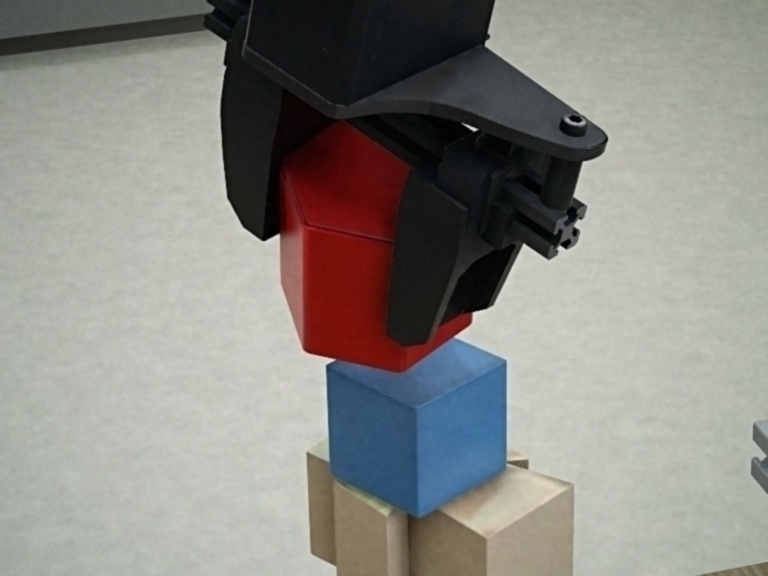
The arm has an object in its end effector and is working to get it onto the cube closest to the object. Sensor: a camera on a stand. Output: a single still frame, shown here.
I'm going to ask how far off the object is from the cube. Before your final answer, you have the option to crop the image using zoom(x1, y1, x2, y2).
zoom(180, 90, 600, 510)
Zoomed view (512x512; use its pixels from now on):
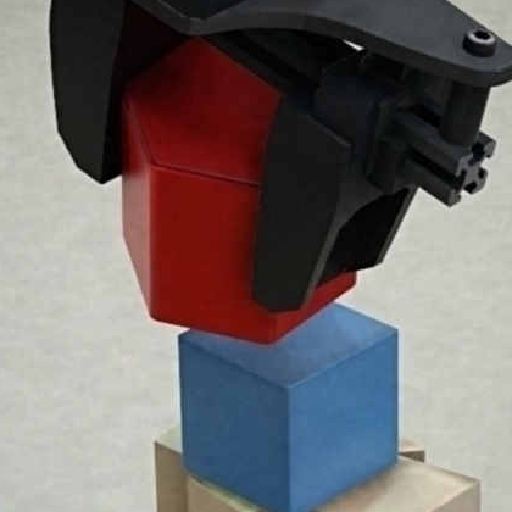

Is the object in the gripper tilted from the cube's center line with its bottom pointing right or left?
Left

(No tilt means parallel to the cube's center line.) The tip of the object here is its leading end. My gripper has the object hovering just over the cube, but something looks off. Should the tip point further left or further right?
Further right.

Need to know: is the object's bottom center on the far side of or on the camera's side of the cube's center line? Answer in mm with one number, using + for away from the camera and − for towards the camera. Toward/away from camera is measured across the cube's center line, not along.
-2.2

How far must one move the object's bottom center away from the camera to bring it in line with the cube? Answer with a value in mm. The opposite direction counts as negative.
2.2

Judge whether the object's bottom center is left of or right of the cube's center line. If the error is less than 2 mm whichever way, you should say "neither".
Left

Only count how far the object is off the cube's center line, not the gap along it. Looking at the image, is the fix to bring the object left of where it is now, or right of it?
The fix is to bring it right.

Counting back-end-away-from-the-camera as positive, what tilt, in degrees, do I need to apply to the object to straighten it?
19.5 degrees

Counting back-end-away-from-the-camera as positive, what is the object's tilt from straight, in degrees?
-19.5 degrees

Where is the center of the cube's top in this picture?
(288, 331)

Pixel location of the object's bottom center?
(238, 259)

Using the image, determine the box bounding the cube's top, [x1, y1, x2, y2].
[174, 279, 401, 387]

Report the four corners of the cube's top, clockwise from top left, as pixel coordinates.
(174, 334), (287, 279), (401, 327), (288, 387)

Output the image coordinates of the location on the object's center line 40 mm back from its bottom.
(242, 104)

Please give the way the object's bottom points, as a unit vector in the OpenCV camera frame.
[-0.02, 0.69, 0.72]

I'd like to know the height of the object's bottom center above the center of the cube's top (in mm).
16.7 mm

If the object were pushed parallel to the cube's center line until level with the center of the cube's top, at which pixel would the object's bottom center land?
(241, 338)
